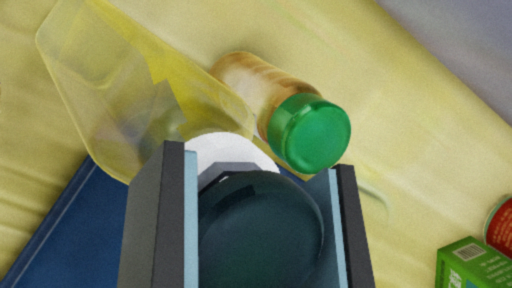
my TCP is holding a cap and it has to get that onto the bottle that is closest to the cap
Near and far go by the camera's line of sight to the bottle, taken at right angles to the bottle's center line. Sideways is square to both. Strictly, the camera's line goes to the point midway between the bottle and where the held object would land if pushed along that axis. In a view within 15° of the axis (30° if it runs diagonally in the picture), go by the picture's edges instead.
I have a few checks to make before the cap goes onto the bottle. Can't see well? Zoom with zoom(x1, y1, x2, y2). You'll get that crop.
zoom(110, 48, 350, 288)
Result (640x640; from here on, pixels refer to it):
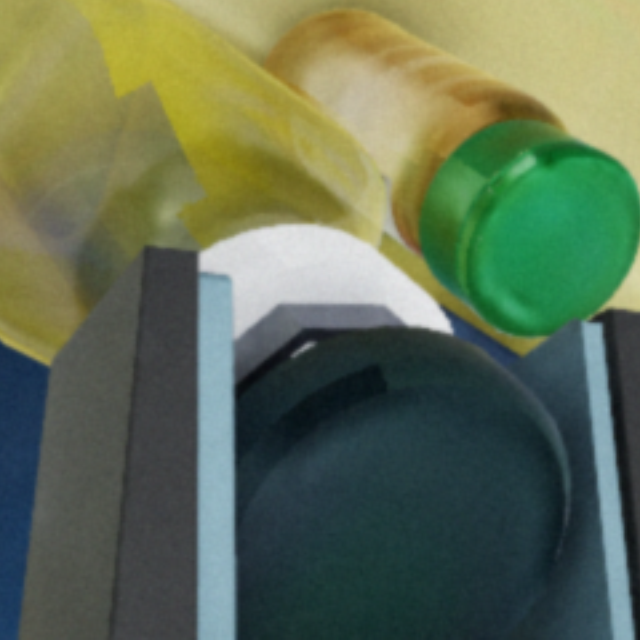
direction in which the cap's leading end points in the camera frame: [-0.36, -0.30, 0.88]

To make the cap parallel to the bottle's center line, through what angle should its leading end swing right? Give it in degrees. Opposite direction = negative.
-1
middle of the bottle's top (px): (331, 459)
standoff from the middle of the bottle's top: 0.007 m
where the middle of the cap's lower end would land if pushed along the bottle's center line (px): (331, 460)

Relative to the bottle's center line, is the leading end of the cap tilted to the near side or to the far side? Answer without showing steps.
far side

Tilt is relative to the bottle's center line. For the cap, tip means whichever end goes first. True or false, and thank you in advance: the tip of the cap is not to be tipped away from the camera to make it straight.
True
